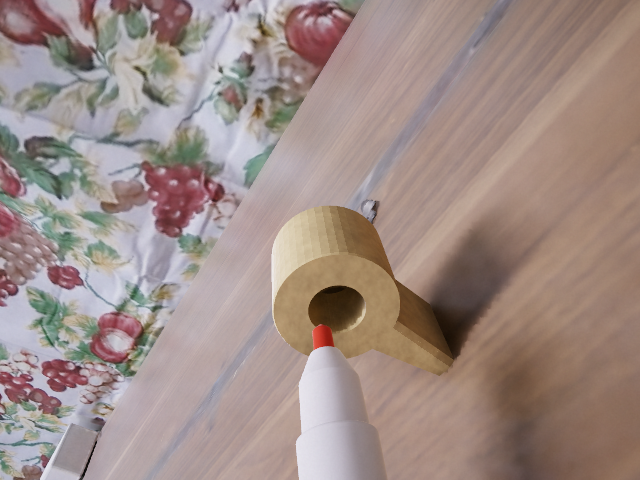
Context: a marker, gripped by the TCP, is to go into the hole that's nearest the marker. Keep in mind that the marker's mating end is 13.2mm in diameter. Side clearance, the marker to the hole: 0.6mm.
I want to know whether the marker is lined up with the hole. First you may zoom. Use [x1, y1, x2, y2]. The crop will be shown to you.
[170, 140, 510, 480]
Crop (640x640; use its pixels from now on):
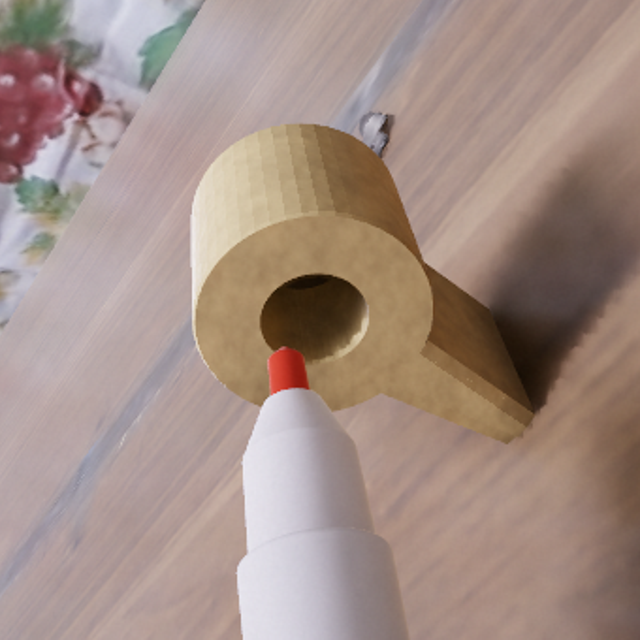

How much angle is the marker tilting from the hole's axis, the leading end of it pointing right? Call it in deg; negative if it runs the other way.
0

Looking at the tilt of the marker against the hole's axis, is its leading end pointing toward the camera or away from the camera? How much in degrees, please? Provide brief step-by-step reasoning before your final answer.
Leading end at [283, 346]
30 mm back along its center line: [318, 588]
If it were straight, that would be at [308, 530]
The difference has a component of 73.6 px away from the camera
At about 7.18 px/mm, that's 73.6 / 7.18 = 10.3 mm
Its back end leans asin(10.3 / 30) = 20° that way, so its leading end points toward the camera
Answer: toward, 20°

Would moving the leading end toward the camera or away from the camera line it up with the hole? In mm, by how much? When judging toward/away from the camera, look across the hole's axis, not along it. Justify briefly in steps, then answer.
Leading end at [283, 346], hole at [314, 320]
Gap along the axis ≈ 9.6 mm
Pushed straight in, it lands at [277, 301]
Its miss has a component of 23.8 px toward the camera
Scale that way ≈ 6.34 px/mm
Offset = 23.8 / 6.34 = 3.8 mm
Answer: away, 3.8 mm
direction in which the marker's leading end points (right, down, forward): [-0.12, -0.73, 0.67]
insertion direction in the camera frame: [-0.08, -0.47, 0.88]
